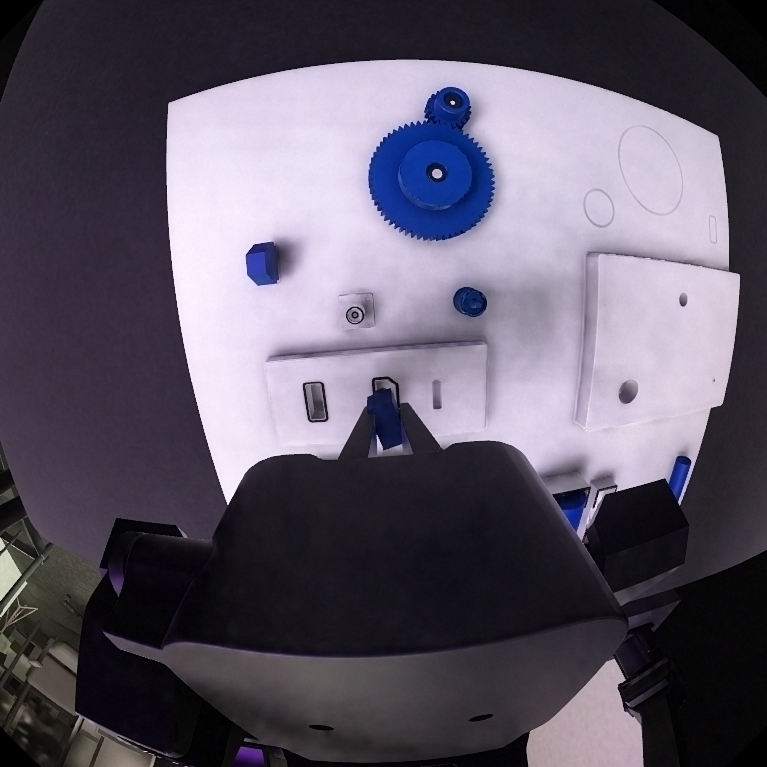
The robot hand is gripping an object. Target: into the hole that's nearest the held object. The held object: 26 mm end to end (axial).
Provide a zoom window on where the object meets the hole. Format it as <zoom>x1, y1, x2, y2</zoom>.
<zoom>340, 350, 440, 450</zoom>
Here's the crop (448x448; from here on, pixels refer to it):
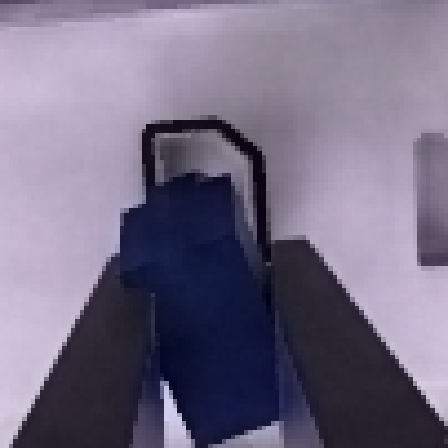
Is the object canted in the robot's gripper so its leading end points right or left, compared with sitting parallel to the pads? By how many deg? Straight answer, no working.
Left, 0.1°
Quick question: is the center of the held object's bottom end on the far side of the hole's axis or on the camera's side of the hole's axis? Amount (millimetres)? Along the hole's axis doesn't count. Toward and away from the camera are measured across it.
Far side, 0.9 mm
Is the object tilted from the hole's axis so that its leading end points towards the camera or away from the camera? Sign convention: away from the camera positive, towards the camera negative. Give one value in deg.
-1.0
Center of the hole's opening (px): [207, 210]
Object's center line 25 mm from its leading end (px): [215, 339]
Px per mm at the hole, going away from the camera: 8.0
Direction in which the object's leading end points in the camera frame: [-0.02, -0.34, 0.94]
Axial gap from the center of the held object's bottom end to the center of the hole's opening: 6.8 mm
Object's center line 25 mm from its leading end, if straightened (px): [217, 335]
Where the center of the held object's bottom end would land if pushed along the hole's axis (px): [204, 218]
